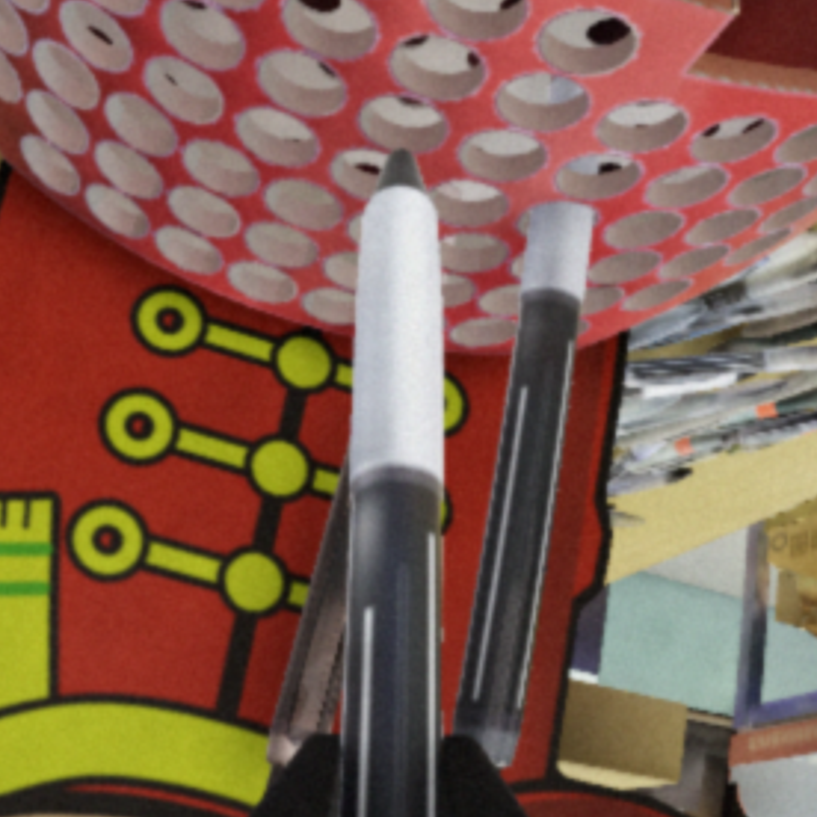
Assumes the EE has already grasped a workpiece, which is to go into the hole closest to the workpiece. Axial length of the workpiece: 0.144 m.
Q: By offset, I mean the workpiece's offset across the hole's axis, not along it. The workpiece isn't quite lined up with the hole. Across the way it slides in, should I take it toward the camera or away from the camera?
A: away
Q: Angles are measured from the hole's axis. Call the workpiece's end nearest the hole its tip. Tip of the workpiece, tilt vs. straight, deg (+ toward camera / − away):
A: -13.9°
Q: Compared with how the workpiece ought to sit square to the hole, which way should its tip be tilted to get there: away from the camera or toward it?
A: Toward it
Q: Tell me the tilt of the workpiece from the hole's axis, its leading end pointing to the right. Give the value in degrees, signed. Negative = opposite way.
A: -7.0
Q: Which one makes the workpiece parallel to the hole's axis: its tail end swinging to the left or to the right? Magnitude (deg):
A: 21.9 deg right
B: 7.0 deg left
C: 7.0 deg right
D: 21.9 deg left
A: B
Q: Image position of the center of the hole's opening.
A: (402, 124)
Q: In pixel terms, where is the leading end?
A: (400, 154)
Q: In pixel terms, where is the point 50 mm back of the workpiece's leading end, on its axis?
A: (397, 436)
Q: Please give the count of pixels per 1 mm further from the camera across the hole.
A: 4.1
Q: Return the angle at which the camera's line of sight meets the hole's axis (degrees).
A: 52.3 deg
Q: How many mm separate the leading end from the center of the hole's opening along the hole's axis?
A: 7.9 mm
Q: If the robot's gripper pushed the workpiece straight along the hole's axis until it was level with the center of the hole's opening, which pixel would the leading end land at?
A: (409, 112)
